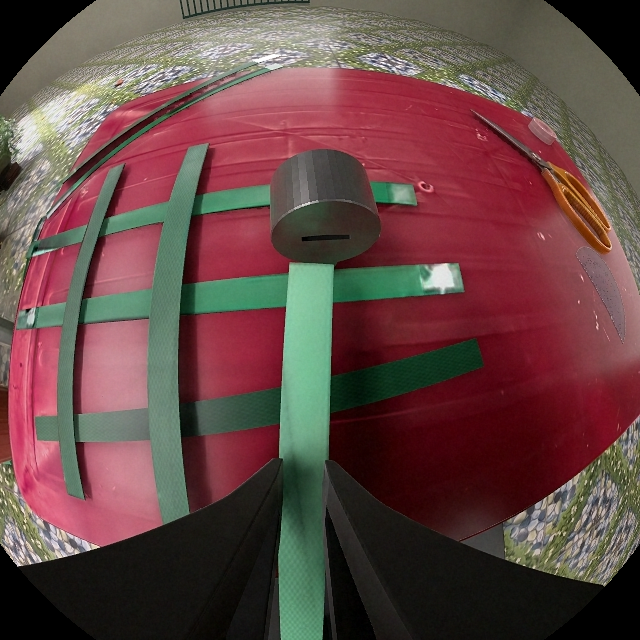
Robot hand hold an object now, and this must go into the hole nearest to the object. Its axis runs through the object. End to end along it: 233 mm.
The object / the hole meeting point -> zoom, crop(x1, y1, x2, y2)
crop(200, 220, 420, 440)
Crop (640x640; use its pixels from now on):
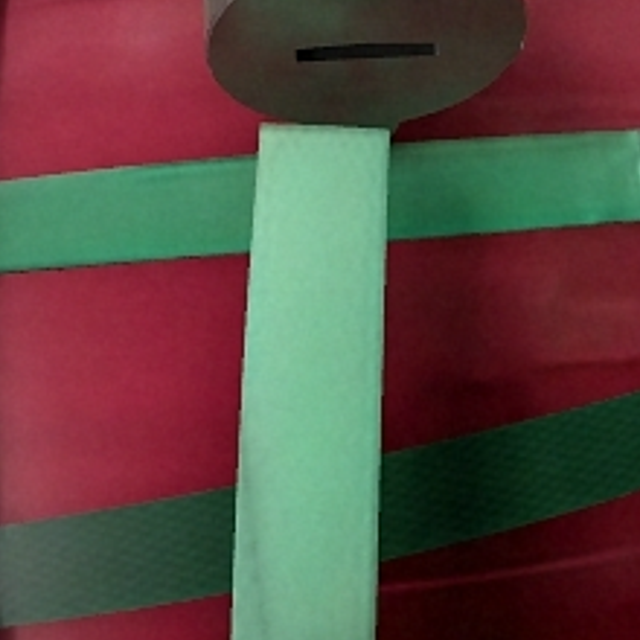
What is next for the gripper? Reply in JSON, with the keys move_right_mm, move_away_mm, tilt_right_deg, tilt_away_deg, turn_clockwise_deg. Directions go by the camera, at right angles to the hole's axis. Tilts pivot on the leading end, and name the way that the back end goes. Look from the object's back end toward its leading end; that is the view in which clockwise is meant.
{"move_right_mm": 6.6, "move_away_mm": -2.7, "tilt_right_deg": 7, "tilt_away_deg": 1, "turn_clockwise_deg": 0}
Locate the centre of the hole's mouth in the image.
[368, 50]
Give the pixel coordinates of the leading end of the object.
[324, 127]
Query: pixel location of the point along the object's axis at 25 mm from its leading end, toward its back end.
[316, 321]
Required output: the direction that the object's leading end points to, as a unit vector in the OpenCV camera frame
[0.03, -0.95, 0.30]
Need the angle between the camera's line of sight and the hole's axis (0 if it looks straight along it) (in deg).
56
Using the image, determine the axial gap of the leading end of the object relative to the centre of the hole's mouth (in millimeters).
9
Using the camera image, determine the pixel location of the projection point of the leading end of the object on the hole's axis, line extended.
[376, 110]
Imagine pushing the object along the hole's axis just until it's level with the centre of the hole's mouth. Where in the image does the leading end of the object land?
[319, 68]
